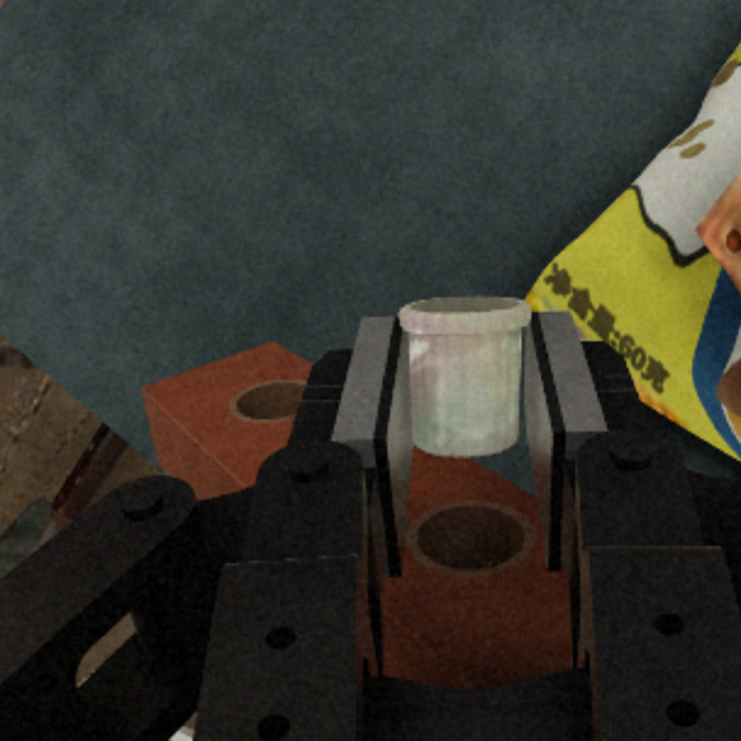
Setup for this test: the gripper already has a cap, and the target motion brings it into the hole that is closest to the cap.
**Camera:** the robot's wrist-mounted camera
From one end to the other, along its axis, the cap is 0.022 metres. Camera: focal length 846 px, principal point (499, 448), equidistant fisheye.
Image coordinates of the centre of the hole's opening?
(470, 536)
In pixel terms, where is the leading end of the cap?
(465, 445)
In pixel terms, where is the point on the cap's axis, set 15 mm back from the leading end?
(462, 351)
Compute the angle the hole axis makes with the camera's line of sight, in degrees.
53.3°
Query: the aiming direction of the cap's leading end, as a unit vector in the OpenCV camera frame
[0.02, 0.95, 0.30]
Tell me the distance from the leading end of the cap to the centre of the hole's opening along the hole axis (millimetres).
17.5 mm
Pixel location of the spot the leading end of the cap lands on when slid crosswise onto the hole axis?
(466, 446)
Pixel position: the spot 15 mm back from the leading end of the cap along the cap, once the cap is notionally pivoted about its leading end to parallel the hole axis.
(461, 358)
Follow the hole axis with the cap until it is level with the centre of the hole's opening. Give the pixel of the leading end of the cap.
(469, 535)
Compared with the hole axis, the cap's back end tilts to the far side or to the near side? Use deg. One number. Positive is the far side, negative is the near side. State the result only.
13.3
